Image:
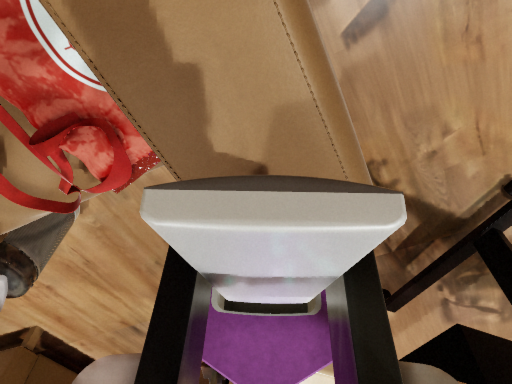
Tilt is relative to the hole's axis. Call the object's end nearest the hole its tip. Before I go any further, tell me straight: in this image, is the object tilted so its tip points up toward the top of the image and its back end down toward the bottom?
Yes

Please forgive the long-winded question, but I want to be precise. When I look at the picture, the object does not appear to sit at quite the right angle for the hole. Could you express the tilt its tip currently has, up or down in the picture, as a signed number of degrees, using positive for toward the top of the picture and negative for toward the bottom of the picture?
+3°

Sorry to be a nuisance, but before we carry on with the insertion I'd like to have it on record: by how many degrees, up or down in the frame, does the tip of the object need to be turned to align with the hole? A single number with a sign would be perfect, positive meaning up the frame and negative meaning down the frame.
-3°
